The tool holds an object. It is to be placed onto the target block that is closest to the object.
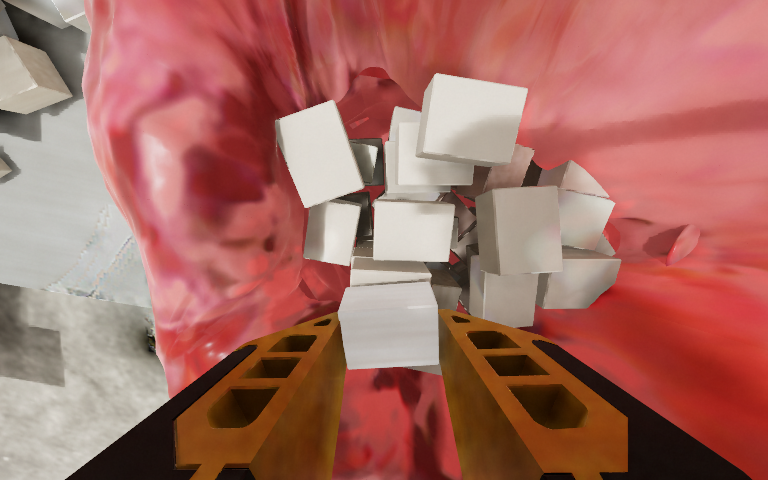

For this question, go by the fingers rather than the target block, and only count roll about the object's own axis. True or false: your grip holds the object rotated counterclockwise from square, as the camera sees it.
True
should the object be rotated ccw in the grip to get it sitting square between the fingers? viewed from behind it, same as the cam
no
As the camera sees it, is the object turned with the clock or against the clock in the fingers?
against
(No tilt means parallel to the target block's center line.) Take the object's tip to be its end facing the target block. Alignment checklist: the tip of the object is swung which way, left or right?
right
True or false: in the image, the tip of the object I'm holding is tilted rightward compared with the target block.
True
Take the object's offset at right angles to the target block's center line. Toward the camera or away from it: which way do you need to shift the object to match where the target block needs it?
Toward
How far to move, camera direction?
4 mm toward the camera.
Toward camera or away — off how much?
4 mm away from the camera.
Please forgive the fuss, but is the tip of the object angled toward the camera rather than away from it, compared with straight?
Yes
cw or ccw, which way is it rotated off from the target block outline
ccw
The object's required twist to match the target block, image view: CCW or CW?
CW
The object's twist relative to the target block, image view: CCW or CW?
CCW
